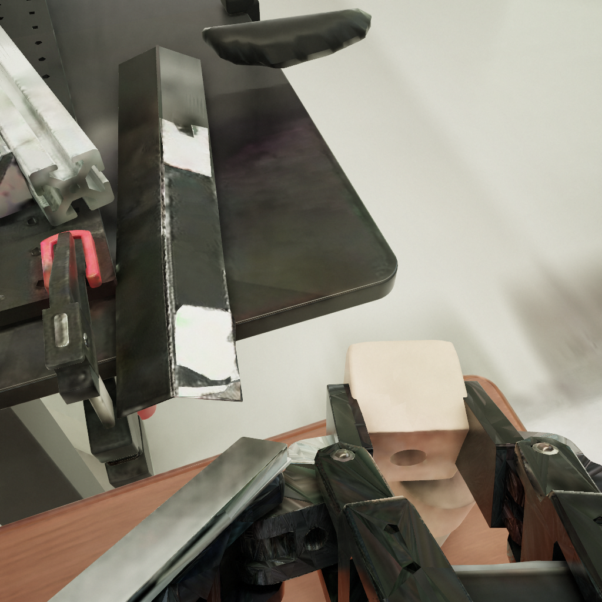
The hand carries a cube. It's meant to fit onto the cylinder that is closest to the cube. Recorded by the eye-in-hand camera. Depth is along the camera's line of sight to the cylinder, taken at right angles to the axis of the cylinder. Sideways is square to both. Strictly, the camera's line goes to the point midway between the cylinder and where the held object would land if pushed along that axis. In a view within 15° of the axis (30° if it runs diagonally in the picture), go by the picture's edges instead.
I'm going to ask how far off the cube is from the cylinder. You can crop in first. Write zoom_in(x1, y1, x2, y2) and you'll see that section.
zoom_in(200, 252, 550, 602)
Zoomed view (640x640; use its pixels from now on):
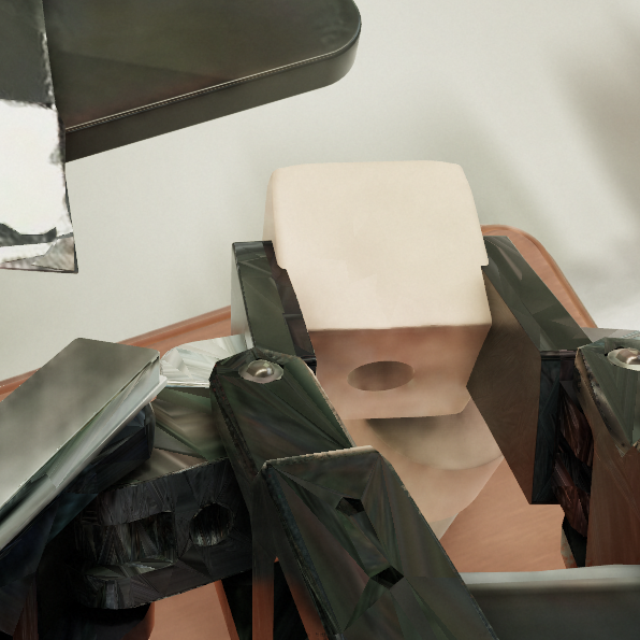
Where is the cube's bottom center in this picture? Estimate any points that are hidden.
(356, 338)
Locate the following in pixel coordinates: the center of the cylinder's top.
(439, 379)
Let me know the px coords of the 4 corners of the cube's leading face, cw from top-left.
(259, 266), (432, 262), (463, 417), (272, 422)
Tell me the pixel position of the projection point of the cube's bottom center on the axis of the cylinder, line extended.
(442, 373)
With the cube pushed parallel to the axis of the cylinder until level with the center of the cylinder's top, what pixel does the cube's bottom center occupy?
(355, 343)
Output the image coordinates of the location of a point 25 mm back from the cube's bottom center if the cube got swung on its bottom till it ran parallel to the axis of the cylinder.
(377, 263)
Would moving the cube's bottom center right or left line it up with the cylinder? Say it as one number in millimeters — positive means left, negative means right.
-14.4
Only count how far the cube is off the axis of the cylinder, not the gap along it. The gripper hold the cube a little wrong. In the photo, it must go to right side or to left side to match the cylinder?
Right side
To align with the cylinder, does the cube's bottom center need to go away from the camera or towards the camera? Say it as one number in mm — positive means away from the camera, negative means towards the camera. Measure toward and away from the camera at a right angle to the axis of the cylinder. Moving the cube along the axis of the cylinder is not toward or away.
-0.1
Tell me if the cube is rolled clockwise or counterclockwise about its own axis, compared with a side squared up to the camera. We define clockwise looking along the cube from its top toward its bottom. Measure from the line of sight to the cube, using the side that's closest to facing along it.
Counterclockwise
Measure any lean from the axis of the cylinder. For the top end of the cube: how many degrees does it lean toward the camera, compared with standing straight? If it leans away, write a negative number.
-2.0°
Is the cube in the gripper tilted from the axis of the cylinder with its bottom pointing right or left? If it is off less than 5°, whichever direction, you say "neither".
neither
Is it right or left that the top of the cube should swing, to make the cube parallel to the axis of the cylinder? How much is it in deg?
Right, 1.0°
